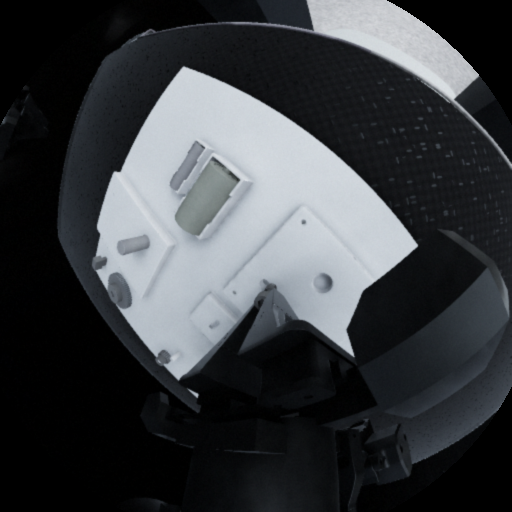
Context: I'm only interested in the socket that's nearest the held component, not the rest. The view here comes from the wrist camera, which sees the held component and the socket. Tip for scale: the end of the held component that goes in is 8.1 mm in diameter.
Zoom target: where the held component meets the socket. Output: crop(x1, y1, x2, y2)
crop(220, 220, 320, 320)
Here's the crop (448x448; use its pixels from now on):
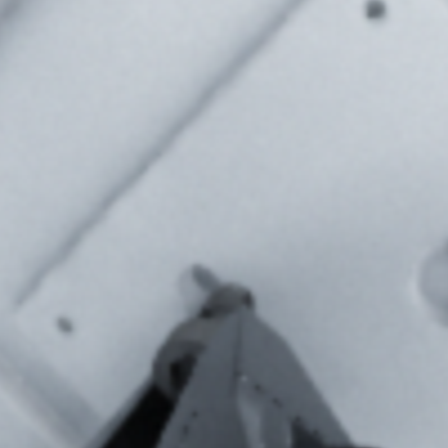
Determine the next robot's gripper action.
Tilt the held component's tail end 4° to the left, pivoting on its leading end. Shift the held component 9.5 mm to the left and 2.3 mm toward the bottom of the picture. Then slide it straight in.
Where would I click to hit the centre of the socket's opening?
[198, 288]
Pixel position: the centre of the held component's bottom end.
[232, 301]
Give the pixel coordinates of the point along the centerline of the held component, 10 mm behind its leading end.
[219, 325]
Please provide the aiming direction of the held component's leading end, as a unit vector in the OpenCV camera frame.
[0.29, -0.26, 0.92]
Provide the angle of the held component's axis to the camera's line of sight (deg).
27
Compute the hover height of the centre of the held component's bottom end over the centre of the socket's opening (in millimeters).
9.5
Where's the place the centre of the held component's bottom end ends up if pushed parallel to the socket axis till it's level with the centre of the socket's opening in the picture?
[246, 283]
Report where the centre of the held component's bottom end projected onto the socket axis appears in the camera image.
[182, 306]
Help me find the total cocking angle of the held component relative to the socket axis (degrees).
4
